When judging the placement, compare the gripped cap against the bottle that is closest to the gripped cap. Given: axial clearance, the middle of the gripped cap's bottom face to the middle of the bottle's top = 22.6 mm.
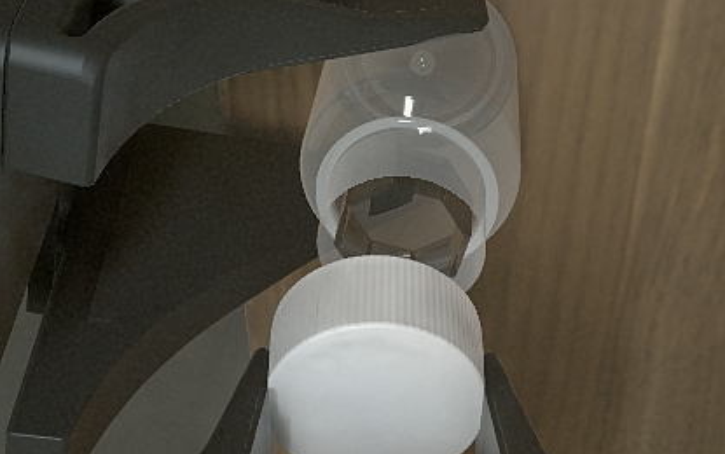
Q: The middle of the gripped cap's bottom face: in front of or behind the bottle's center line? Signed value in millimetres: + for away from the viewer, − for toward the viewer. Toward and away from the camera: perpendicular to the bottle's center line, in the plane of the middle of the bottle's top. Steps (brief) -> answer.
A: Leading end at (376, 338), bottle at (402, 240)
Gap along the axis ≈ 22.6 mm
Pushed straight on, it lands at (386, 262)
Its miss has a component of 23.3 px away from the viewer
Scale that way ≈ 4.22 px/mm
Offset = 23.3 / 4.22 = 5.5 mm
Final answer: 5.5
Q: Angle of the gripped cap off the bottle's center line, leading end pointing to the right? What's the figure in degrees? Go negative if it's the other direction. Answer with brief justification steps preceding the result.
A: Leading end at (376, 338)
10 mm back along its center line: (376, 376)
If it were straight, that would be at (372, 376)
The difference has a component of 4.3 px to the right
At about 5.89 px/mm, that's 4.3 / 5.89 = 0.7 mm
Its rear end leans asin(0.7 / 10) = 4° that way, so its leading end points to the left
Final answer: -4
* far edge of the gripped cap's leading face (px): (368, 412)
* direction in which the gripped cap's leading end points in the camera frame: [-0.02, -0.64, 0.77]
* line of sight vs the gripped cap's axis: 41 degrees
